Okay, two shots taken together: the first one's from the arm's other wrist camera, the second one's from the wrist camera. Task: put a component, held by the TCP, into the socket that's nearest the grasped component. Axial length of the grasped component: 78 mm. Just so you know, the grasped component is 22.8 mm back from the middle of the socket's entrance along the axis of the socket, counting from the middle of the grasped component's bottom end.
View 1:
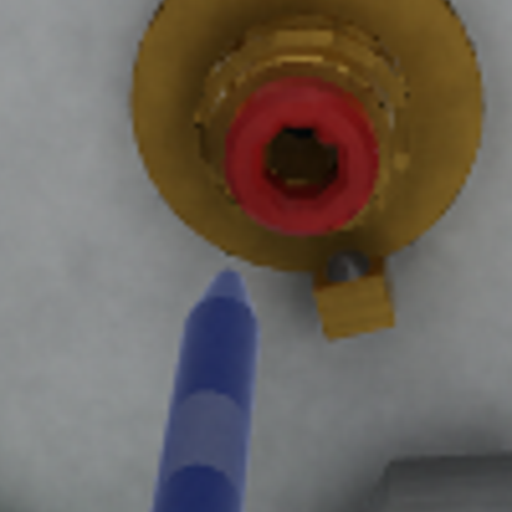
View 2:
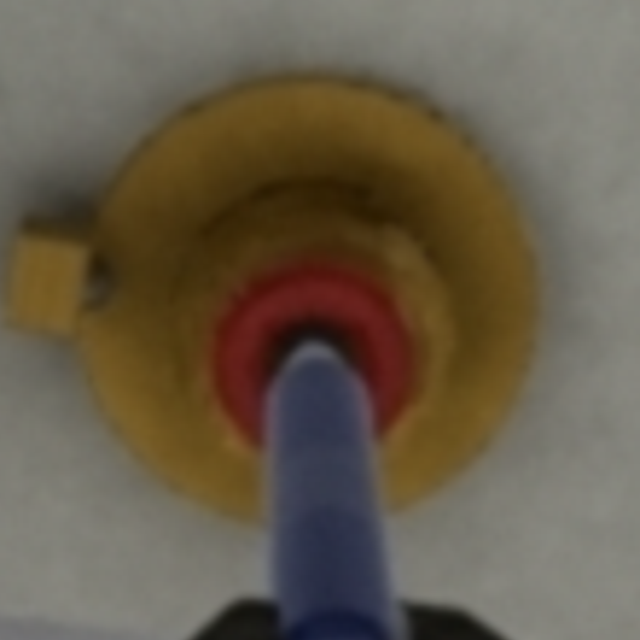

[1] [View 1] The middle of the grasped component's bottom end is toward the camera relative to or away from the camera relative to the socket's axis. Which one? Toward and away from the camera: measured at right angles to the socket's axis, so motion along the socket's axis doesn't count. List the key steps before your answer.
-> View 1: leading end at (228, 284), socket at (300, 166)
View 2: leading end at (314, 362), socket at (314, 369)
Let g be the gap along the axis, d the offset away from view 1's camera, and s the offset to the right in view 1
s ≈ -5.7 mm
In view 1 it looks 12.7 mm out along the axis: 0.39 g + 0.92 d + 0.03 s = 12.7
In view 2 it looks -0.5 mm out along the axis: 0.28 g - 0.59 d + 0.75 s = -0.5
Solving: g = 22.7 mm, d = 4.4 mm
Answer: Away
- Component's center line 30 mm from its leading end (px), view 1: (207, 437)
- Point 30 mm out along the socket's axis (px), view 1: (285, 285)
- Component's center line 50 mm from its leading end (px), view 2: (332, 617)
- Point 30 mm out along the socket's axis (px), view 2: (325, 481)
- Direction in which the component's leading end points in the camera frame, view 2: [-0.02, -0.29, 0.96]
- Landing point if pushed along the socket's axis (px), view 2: (306, 288)
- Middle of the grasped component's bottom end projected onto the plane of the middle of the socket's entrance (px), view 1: (245, 194)

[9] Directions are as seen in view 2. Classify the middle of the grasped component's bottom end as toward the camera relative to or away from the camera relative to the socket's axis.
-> Toward

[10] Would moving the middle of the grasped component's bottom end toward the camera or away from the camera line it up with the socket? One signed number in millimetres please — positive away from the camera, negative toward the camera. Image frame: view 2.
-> 7.3
